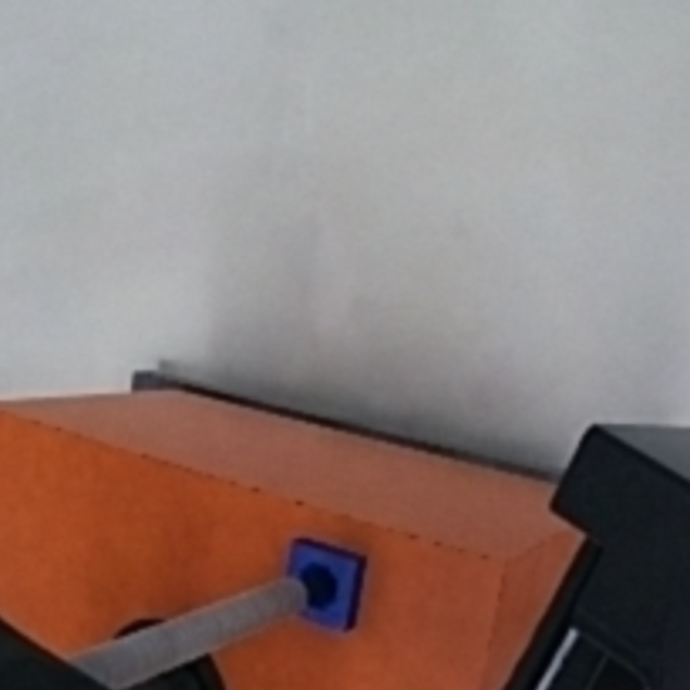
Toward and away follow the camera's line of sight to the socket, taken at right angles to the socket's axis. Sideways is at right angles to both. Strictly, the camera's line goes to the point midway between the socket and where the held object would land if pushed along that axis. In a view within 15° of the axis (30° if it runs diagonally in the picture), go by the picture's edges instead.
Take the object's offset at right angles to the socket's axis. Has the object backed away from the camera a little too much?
No
